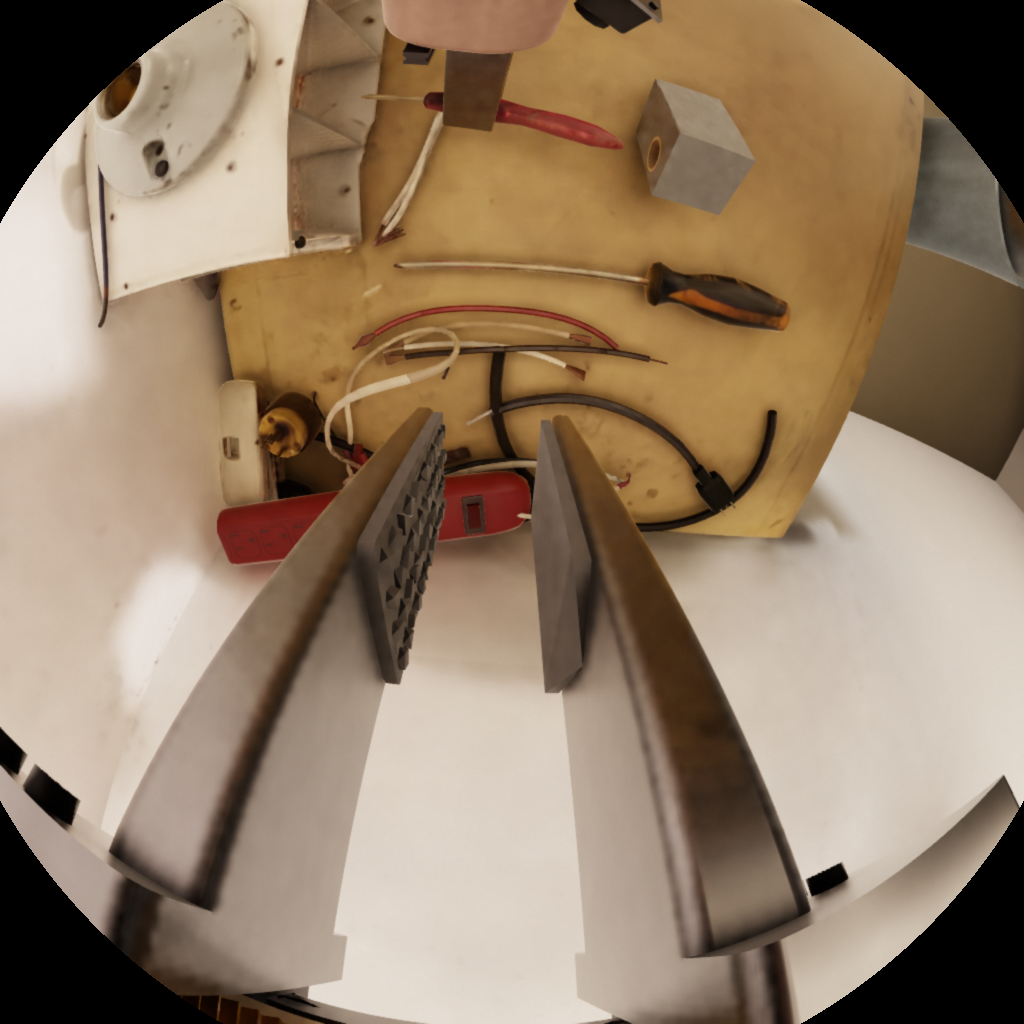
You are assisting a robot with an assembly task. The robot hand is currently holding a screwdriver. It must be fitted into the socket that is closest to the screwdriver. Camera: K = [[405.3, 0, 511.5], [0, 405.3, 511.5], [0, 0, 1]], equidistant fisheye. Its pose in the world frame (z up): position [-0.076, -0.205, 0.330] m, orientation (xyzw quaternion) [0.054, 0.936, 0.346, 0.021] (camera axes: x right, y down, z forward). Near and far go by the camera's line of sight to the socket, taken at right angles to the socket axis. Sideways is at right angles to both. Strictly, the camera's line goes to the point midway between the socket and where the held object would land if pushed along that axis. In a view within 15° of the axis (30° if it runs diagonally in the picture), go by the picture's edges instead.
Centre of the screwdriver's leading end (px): (622, 146)
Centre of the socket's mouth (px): (653, 154)
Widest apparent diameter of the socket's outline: 30 px
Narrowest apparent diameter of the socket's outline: 10 px
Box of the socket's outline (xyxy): [648, 139, 659, 169]
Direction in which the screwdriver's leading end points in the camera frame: [0.97, 0.11, 0.22]
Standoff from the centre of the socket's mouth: 18 mm
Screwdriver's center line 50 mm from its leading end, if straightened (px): (531, 132)
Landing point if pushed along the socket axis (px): (653, 153)

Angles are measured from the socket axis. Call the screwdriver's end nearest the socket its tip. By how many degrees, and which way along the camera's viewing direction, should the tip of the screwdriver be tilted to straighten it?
4° toward the camera

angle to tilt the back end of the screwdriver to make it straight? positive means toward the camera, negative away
-4°

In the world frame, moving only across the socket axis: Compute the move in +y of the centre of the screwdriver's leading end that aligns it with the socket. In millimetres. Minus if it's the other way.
0

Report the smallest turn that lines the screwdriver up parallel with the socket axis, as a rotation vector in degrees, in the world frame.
[1, 6, 8]

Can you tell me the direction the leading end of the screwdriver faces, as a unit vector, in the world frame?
[-0.94, 0.34, -0.10]

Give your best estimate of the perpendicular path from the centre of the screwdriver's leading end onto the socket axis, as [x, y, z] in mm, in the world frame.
[0.0, 0.2, 0.2]

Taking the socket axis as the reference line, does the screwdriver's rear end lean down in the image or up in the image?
Up

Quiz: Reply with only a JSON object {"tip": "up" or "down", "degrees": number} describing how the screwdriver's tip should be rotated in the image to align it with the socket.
{"tip": "up", "degrees": 10}
